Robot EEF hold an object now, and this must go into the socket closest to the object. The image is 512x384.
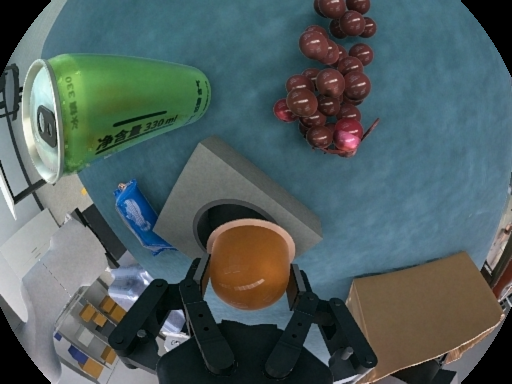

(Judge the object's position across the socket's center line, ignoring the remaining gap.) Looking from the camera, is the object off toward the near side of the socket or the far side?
Near side
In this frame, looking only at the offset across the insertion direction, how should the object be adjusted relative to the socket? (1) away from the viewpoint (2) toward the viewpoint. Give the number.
1
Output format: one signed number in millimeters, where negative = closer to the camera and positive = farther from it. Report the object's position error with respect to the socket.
-7.9
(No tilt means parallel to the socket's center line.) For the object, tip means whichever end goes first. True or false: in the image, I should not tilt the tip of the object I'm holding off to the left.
True
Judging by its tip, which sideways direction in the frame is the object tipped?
Left
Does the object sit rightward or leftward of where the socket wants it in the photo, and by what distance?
Rightward, 17.3 mm
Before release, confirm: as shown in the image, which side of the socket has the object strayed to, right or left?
Right
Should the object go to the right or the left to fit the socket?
It should go to the left.
